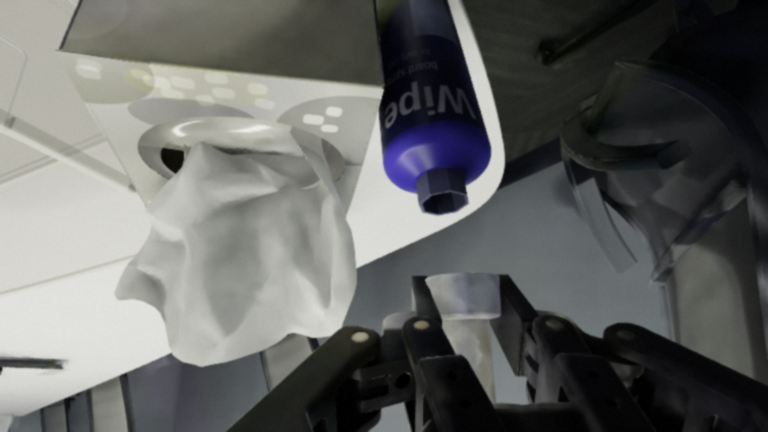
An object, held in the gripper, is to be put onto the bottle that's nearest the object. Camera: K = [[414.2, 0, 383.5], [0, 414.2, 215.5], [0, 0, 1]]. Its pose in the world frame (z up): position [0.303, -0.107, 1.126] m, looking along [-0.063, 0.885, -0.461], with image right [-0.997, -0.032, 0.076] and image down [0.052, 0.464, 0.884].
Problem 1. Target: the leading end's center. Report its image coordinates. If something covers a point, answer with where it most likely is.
[461, 277]

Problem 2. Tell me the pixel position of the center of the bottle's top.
[444, 203]

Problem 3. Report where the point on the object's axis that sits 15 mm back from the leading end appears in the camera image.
[464, 317]

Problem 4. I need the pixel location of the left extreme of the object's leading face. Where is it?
[425, 279]

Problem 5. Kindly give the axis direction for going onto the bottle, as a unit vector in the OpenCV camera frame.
[-0.08, -0.88, 0.46]

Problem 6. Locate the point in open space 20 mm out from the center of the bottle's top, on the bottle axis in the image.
[450, 244]

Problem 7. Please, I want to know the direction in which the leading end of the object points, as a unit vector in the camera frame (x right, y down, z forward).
[-0.02, -0.96, 0.28]

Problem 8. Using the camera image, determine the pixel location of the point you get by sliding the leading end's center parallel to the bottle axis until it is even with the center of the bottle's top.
[447, 196]

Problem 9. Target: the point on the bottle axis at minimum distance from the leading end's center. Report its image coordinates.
[456, 282]

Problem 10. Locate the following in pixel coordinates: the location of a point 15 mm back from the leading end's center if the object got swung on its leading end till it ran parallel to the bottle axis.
[467, 315]

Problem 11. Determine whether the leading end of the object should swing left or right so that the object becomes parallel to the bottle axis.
Left

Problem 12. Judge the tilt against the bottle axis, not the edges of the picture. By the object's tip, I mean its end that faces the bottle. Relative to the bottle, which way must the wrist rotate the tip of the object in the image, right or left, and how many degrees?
Left, 5 degrees

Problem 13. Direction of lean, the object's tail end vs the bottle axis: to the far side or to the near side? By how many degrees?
10° to the far side

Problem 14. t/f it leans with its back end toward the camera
false

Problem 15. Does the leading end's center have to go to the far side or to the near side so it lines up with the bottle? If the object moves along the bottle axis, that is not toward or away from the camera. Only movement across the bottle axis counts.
Far side

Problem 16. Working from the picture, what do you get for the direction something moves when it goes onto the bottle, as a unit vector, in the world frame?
[0.00, 0.00, -1.00]

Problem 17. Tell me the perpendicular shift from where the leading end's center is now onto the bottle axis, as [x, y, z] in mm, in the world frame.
[0.6, 6.1, 0.0]

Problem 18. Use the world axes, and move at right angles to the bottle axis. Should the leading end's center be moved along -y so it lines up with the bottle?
No

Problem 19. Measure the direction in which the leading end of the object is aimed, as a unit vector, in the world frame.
[-0.05, -0.19, -0.98]

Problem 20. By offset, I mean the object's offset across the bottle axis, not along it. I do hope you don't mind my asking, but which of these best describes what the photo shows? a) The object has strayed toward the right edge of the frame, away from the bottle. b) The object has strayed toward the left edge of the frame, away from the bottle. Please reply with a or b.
a
